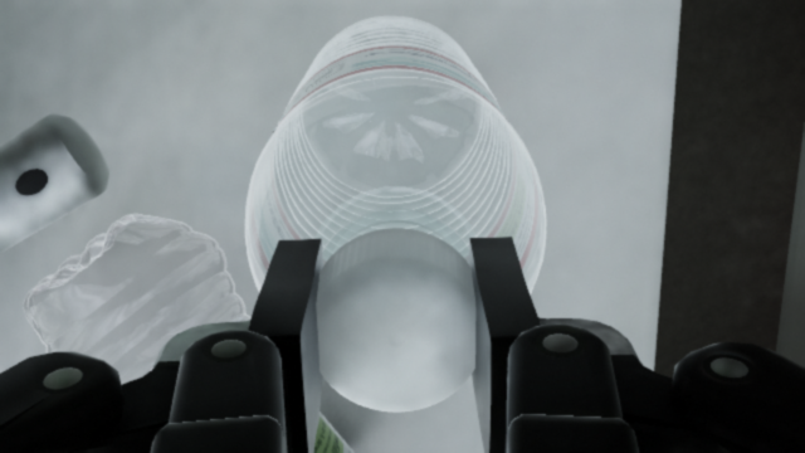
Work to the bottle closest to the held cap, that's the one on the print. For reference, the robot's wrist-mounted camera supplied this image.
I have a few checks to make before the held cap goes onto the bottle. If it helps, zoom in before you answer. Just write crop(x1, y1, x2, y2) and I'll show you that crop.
crop(230, 120, 530, 420)
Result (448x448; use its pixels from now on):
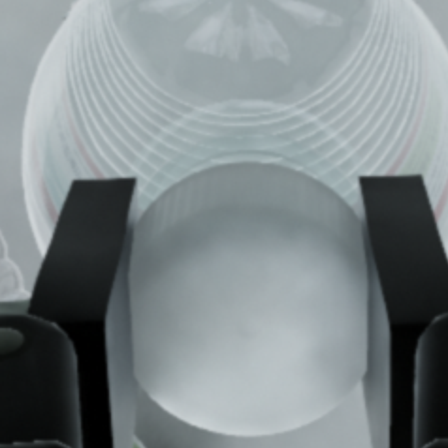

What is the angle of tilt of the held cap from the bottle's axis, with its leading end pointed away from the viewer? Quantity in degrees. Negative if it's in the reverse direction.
-4

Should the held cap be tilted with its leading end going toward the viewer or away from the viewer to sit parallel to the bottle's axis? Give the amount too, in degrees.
4 deg away

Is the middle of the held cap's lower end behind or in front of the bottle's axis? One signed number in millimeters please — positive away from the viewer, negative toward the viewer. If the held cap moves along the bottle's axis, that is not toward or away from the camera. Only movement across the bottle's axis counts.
0
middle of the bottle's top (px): (248, 254)
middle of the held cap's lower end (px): (249, 278)
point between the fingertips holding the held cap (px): (247, 252)
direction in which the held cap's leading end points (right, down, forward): [0.00, -0.37, 0.93]
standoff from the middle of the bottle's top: 7 mm
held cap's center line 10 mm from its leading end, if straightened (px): (251, 315)
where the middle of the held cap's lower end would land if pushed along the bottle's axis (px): (248, 256)
